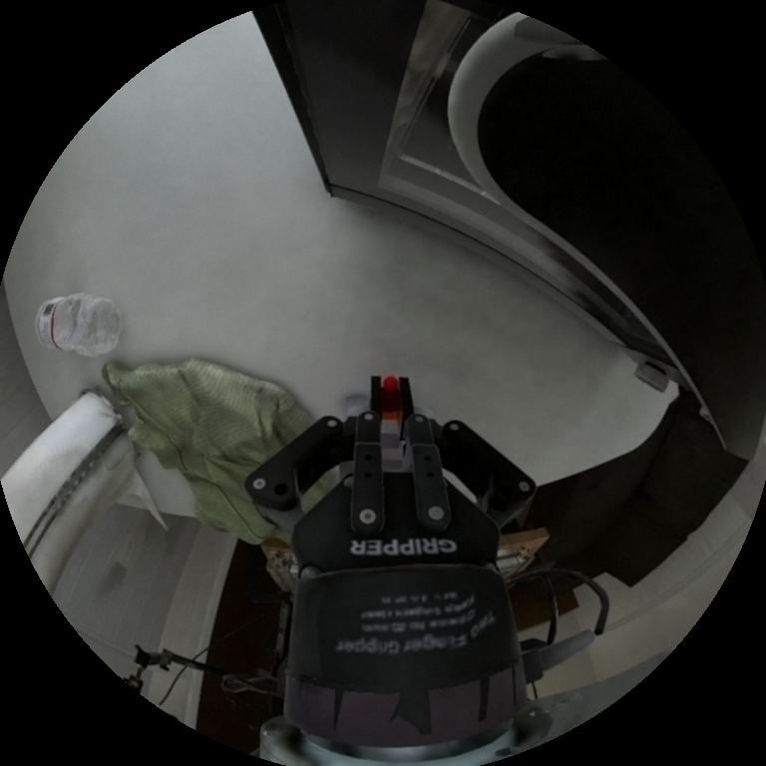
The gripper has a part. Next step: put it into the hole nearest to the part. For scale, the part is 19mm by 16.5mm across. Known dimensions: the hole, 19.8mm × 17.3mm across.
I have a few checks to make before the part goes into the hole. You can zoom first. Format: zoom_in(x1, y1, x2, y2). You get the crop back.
zoom_in(320, 340, 450, 470)
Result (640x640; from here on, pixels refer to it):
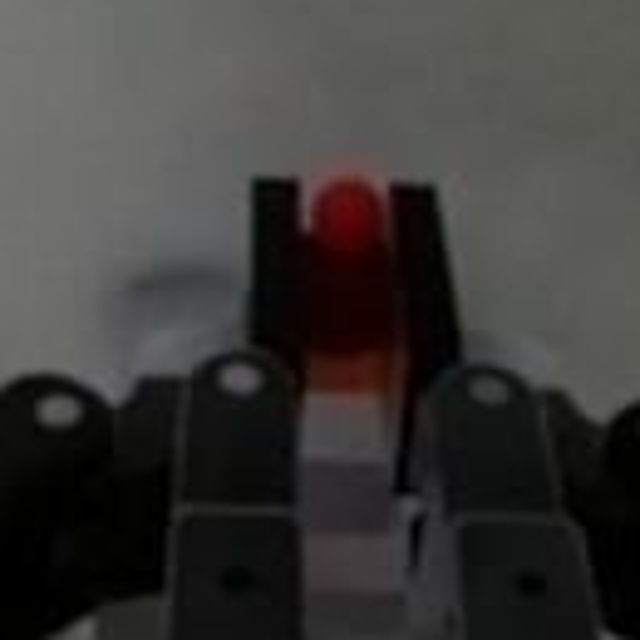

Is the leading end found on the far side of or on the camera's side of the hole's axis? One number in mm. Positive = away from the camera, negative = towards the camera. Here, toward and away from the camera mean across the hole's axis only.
0.2

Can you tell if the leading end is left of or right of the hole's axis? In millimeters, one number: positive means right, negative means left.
-2.8

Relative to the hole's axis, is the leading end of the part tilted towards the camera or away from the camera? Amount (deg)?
away, 7°
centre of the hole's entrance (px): (337, 496)
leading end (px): (331, 365)
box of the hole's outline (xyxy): [270, 458, 409, 536]
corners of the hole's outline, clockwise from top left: (270, 458), (397, 461), (409, 536), (273, 533)
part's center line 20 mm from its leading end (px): (343, 250)
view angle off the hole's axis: 50°
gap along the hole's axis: 23.7 mm
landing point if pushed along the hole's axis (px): (318, 493)
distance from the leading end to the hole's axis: 2.9 mm
